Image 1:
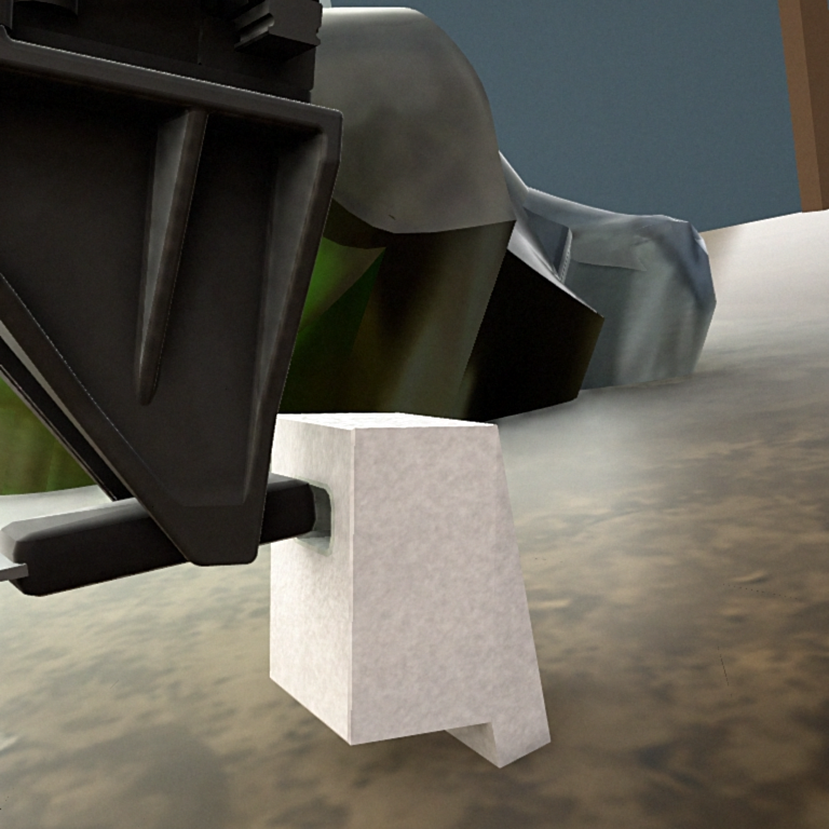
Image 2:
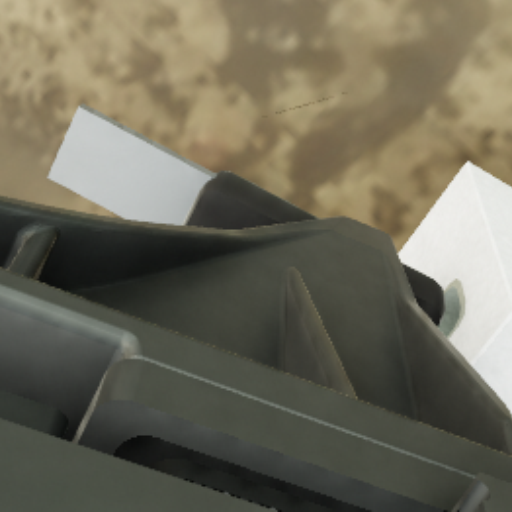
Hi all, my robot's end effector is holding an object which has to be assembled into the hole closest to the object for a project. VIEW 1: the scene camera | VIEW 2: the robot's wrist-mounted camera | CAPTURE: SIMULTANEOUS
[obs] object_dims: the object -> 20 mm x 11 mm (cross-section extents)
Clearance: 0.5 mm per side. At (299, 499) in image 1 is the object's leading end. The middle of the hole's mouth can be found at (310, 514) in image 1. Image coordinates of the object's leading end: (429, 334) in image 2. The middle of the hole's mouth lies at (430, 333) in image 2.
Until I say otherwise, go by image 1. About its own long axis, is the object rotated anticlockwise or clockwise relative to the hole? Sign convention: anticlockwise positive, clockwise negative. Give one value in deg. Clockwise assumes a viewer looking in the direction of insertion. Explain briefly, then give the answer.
Across its leading end, its midline runs from (297, 475) to (302, 523)
Matched to the hole, that would run from (296, 475) to (302, 523)
So it's rolled about 1° clockwise
So: -1
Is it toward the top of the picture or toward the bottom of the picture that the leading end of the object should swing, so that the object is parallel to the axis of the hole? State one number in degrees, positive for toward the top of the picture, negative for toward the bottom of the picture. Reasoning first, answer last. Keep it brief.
Leading end at (299, 499)
50 mm back along its center line: (42, 554)
If it were straight, that would be at (34, 513)
The difference has a component of 41.7 px toward the bottom of the picture
At about 5.73 px/mm, that's 41.7 / 5.73 = 7.3 mm
Its rear end leans asin(7.3 / 50) = 8° that way, so its leading end points toward the top of the picture
So: -8
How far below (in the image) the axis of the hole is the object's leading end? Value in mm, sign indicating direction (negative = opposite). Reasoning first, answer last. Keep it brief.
Leading end at (299, 499), hole at (310, 514)
Gap along the axis ≈ 1.8 mm
Pushed straight in, it lands at (308, 499)
Its miss has a component of 15.5 px toward the top of the picture
Scale that way ≈ 5.05 px/mm
Offset = 15.5 / 5.05 = 3.1 mm
So: -3.1
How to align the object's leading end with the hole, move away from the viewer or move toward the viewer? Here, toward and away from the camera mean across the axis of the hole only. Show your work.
Image 1: leading end at (299, 499), hole at (310, 514)
Image 2: leading end at (429, 334), hole at (430, 333)
Let g be the gap along the axis, d the offset away from image 1's camera, and s the offset downward in image 1
s ≈ -3.1 mm
In image 1 it looks 2.0 mm out along the axis: 0.93 g + 0.36 d = 2.0
In image 2 it looks 0.2 mm across the axis (down is positive): -0.92 d - 0.38 s = 0.2
Solving: g = 1.7 mm, d = 1.1 mm
So: Toward
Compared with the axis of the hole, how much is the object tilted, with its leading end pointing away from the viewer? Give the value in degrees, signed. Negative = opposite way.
4
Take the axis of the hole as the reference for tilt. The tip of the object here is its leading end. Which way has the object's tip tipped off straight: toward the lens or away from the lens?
Away from the lens, by 4°.
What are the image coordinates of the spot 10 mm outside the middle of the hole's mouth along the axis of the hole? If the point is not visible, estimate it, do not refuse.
(262, 517)
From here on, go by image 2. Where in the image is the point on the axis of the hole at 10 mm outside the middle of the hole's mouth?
(391, 312)
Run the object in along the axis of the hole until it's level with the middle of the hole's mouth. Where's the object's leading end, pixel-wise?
(436, 337)
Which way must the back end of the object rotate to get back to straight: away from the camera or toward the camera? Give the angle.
Toward the camera, 9°
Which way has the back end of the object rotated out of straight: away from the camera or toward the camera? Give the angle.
Away from the camera, 9°
